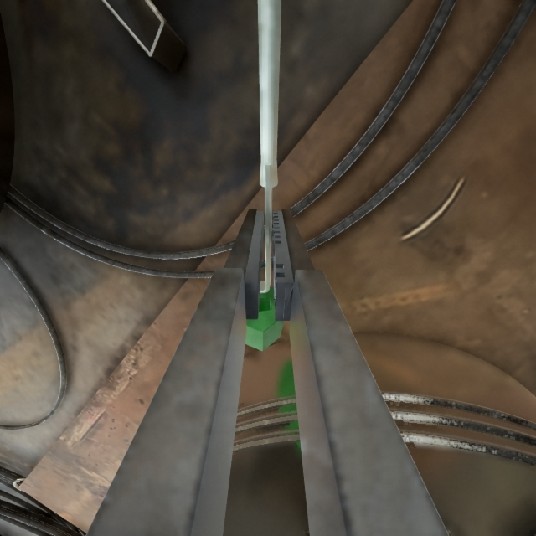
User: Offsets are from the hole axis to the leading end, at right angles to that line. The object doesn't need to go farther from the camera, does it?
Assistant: No, it doesn't.
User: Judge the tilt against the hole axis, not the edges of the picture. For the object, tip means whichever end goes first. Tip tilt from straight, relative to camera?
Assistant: 8° toward the camera.
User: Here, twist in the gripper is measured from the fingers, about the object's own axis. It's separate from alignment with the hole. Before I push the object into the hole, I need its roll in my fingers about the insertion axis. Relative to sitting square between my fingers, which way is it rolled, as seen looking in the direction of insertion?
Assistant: Clockwise
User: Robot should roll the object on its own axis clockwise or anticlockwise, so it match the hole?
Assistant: anticlockwise
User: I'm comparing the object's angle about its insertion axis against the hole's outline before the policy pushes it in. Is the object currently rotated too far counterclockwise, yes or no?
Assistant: No.
